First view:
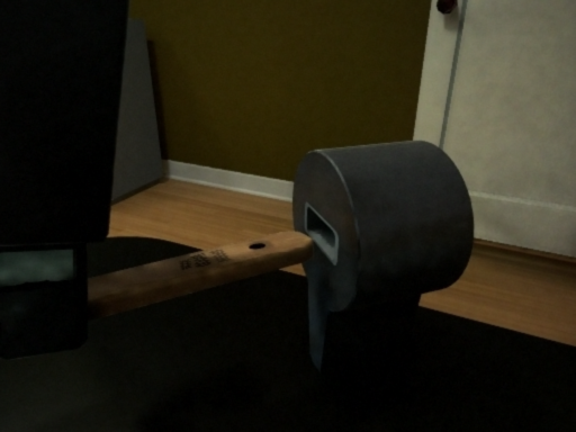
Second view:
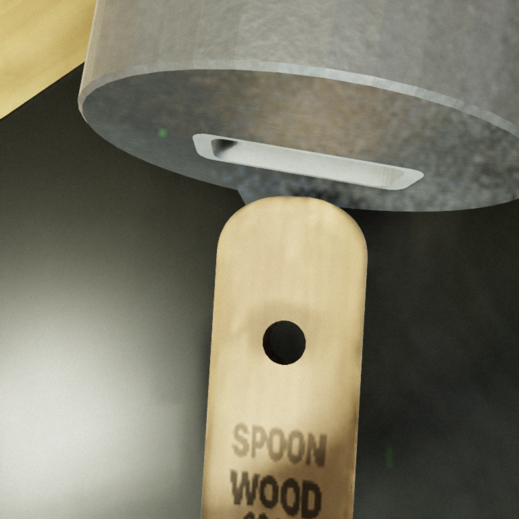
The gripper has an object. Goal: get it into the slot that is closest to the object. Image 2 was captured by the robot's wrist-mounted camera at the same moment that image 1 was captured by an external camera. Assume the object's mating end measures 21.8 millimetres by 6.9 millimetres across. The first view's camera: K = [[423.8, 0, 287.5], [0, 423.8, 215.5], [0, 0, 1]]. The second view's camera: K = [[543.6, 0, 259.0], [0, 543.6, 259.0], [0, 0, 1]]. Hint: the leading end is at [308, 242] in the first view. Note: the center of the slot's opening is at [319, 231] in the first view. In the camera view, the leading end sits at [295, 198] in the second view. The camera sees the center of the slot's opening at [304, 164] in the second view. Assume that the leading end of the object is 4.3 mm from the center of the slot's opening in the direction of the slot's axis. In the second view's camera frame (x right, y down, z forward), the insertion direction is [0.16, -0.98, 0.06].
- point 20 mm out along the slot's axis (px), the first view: [270, 239]
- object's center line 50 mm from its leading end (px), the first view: [178, 273]
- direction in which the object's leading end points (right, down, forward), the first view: [0.90, -0.18, 0.39]
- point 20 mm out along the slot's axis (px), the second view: [282, 304]
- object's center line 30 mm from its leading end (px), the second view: [283, 403]
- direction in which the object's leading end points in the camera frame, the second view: [0.06, -1.00, 0.05]
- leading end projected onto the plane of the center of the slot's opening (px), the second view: [299, 170]
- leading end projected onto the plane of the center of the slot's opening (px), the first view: [319, 240]
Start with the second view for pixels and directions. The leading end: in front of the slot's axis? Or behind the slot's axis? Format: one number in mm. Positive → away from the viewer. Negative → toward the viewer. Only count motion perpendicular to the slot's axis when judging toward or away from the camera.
4
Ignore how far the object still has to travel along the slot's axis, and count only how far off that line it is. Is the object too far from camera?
Yes
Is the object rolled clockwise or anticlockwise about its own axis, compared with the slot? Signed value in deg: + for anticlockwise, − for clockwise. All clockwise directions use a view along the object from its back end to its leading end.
12
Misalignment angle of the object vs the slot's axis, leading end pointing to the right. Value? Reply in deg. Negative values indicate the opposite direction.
-6
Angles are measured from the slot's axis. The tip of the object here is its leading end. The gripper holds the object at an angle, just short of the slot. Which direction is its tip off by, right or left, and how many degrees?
Left, 6 degrees
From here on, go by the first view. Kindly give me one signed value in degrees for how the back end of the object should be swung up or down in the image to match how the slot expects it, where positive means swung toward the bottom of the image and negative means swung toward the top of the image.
-3°
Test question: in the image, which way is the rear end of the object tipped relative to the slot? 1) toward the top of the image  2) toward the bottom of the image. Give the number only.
2
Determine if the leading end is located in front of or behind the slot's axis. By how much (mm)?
behind, 2 mm
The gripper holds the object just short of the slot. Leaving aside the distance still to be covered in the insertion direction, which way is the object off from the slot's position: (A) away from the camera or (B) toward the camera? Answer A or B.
A
